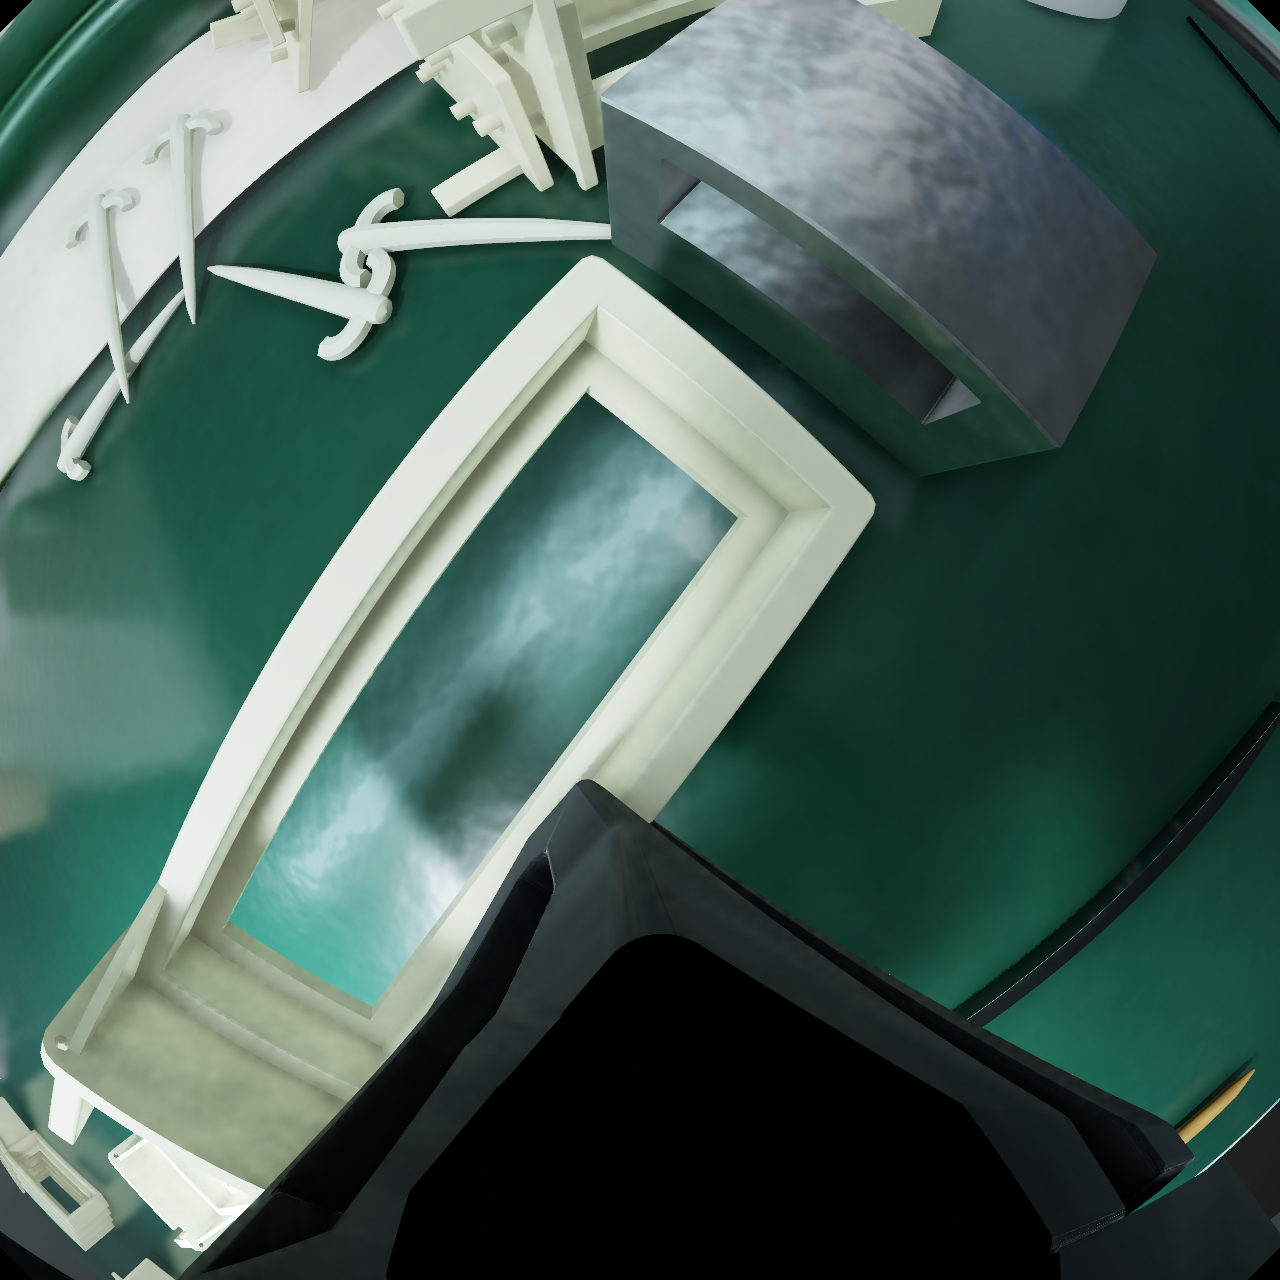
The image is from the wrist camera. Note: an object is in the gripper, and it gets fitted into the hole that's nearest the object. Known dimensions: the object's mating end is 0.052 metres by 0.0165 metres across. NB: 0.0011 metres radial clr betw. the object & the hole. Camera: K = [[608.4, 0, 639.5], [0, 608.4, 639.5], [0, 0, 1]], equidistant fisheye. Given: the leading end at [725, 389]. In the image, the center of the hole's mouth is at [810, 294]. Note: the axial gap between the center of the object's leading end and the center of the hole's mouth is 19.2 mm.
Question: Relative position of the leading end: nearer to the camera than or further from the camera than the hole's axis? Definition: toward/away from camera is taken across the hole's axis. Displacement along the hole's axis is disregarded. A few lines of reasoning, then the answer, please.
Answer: Leading end at [725, 389], hole at [810, 294]
Gap along the axis ≈ 19.2 mm
Pushed straight in, it lands at [799, 298]
Its miss has a component of 9.9 px further from the camera
Scale that way ≈ 3.07 px/mm
Offset = 9.9 / 3.07 = 3.2 mm
Answer: Further

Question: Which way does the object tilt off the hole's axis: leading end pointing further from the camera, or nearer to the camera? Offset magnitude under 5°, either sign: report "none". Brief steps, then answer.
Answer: If it were straight, the object would be seen about 73° from end-on
It's seen about 65° from end-on
Its rear end leans 73 - 65 = 8° nearer to the camera, so its leading end points further from the camera
Answer: Further

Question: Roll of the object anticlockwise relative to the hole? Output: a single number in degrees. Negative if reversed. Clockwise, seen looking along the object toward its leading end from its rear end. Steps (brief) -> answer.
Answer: Across its leading end, its midline runs from [583, 276] to [849, 506]
Matched to the hole, that would run from [581, 289] to [863, 502]
So it's rolled about 9° clockwise
Answer: -9

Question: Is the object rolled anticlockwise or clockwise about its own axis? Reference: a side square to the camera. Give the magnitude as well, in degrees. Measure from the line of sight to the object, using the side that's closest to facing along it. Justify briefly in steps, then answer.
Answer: Across its leading end, its midline runs from [583, 276] to [849, 506]
Square to the camera, that would run from [581, 285] to [860, 504]
So it's rolled about 7° clockwise
Answer: Clockwise, 7°
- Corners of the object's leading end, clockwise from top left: [592, 249], [880, 502], [823, 509], [575, 298]
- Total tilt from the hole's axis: 8°
